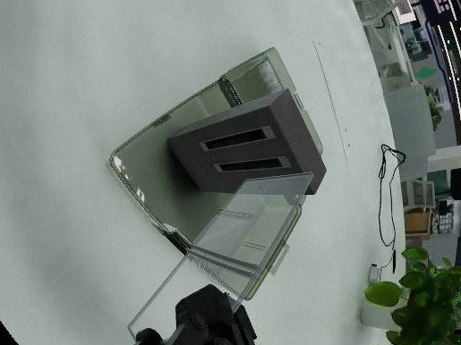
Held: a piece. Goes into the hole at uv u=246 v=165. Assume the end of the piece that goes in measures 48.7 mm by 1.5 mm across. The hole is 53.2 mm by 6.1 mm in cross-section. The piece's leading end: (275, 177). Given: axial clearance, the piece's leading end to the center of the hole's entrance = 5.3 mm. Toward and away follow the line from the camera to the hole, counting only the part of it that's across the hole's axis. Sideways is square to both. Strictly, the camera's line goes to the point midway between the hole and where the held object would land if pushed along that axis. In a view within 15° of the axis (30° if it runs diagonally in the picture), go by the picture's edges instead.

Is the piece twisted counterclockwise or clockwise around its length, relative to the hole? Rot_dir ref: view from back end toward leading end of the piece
Counterclockwise
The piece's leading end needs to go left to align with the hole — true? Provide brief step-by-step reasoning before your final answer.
Leading end at (275, 177), hole at (246, 165)
Gap along the axis ≈ 5.3 mm
Pushed straight in, it lands at (280, 171)
Its miss has a component of 29.7 px right
Scale that way ≈ 1.71 px/mm
Offset = 29.7 / 1.71 = 17.4 mm
So: Yes
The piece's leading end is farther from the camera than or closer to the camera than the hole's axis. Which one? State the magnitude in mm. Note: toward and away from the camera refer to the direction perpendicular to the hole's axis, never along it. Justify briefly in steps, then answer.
Leading end at (275, 177), hole at (246, 165)
Gap along the axis ≈ 5.3 mm
Pushed straight in, it lands at (280, 171)
Its miss has a component of 16.5 px closer to the camera
Scale that way ≈ 1.01 px/mm
Offset = 16.5 / 1.01 = 16.3 mm
So: Closer, 16.3 mm
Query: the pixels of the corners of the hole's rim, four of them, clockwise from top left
(218, 164), (278, 158), (282, 166), (223, 171)
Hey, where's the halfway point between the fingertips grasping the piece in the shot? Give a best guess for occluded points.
(207, 290)
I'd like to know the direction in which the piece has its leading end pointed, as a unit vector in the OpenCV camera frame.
[0.45, -0.54, 0.71]
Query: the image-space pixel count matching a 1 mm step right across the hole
1.6
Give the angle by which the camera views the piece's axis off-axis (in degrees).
54°
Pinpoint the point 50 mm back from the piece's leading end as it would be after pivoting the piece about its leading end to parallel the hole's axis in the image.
(221, 251)
